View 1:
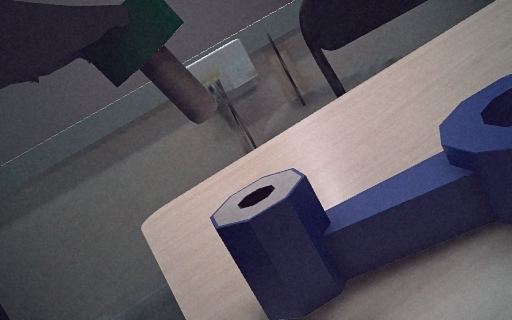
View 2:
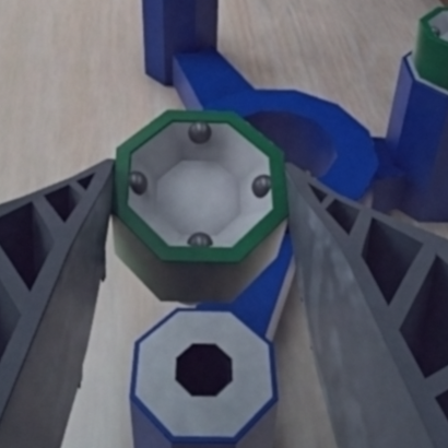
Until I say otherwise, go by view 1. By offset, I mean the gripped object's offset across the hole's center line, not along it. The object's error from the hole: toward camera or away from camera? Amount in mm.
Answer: Away from camera, 3 mm.
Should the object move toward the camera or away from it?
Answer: toward
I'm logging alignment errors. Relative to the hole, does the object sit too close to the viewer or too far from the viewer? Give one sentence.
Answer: It sits too far from the viewer.
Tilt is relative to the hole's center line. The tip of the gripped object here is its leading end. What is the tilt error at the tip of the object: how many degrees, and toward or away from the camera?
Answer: 4° away from the camera
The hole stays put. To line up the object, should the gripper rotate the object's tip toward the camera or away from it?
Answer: Rotate the tip 4° toward the camera.
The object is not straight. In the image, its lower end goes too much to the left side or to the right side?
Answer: right
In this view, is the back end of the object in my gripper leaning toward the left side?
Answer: Yes
